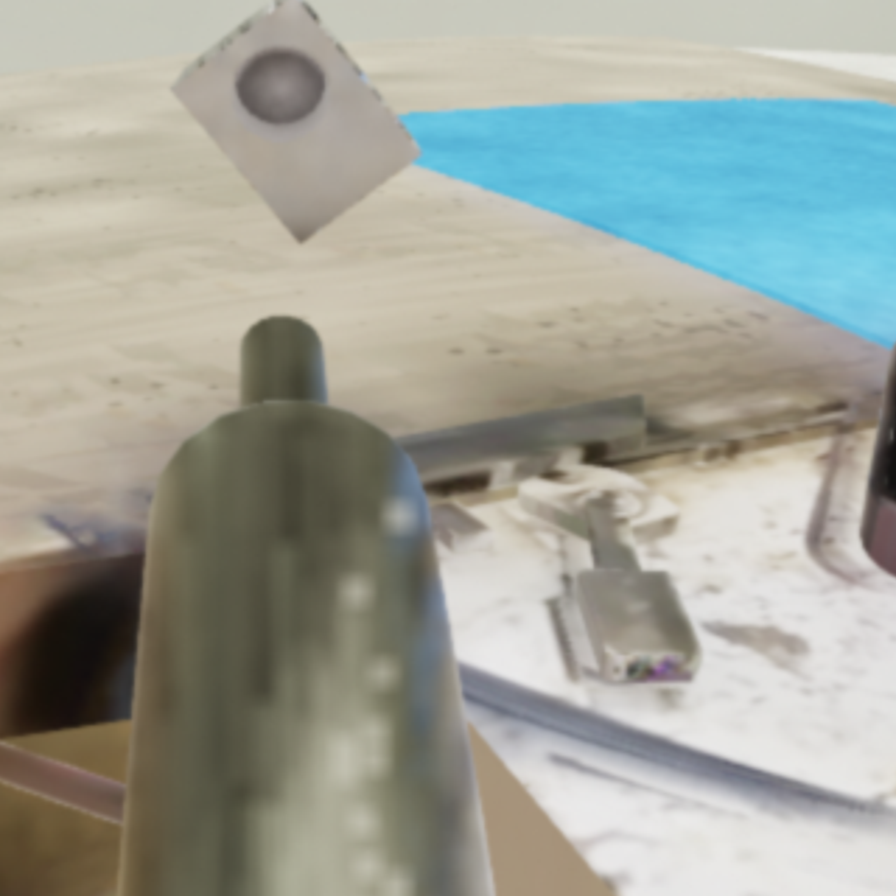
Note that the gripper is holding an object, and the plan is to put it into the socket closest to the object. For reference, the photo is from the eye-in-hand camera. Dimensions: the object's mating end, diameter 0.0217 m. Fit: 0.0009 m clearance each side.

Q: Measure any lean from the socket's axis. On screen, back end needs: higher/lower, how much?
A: Higher, 12°
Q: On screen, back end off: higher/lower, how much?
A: Lower, 12°
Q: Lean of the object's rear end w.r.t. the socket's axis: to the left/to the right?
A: Right
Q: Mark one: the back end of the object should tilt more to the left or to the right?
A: left
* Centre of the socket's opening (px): (280, 94)
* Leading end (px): (281, 350)
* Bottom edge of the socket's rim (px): (279, 142)
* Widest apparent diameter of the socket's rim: 98 px
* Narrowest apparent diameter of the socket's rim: 94 px
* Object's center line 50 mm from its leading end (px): (299, 732)
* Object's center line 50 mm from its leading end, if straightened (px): (280, 606)
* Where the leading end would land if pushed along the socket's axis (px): (281, 94)
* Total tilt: 12 degrees
